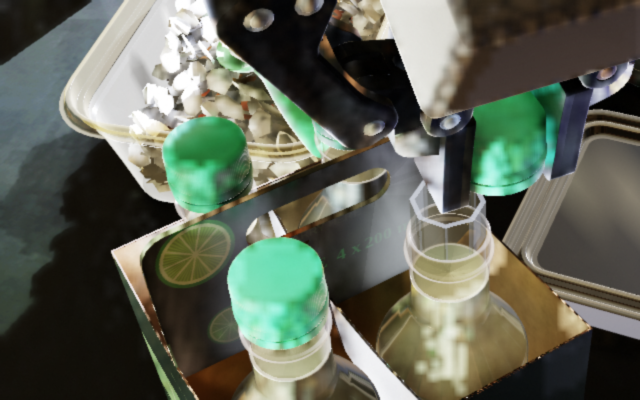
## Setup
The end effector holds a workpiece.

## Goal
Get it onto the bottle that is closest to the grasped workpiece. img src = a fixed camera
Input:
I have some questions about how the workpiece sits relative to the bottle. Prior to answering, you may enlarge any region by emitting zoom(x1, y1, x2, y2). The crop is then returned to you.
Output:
zoom(330, 0, 610, 280)
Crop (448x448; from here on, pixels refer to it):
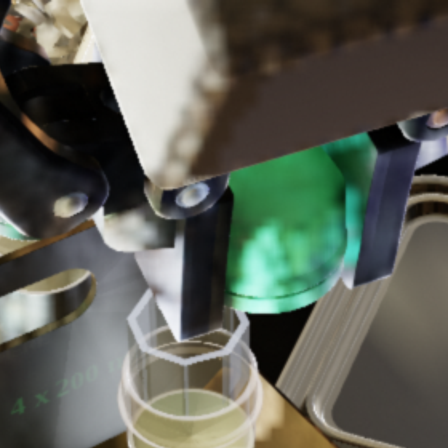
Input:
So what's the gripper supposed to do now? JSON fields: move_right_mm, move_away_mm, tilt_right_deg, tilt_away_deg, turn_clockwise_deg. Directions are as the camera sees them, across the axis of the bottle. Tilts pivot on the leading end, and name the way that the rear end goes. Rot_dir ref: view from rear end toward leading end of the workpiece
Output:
{"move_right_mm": -13.1, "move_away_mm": -0.2, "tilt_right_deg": 2, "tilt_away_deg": -1, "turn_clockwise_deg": 0}
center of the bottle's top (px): (188,320)
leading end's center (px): (266,260)
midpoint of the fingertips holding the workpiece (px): (259,266)
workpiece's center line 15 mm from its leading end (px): (264,191)
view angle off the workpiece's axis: 47°
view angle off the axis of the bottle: 44°
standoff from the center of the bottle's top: 13.8 mm
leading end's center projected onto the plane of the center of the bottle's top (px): (265,319)
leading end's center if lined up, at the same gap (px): (186,262)
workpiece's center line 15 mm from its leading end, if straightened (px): (267,192)
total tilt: 2°
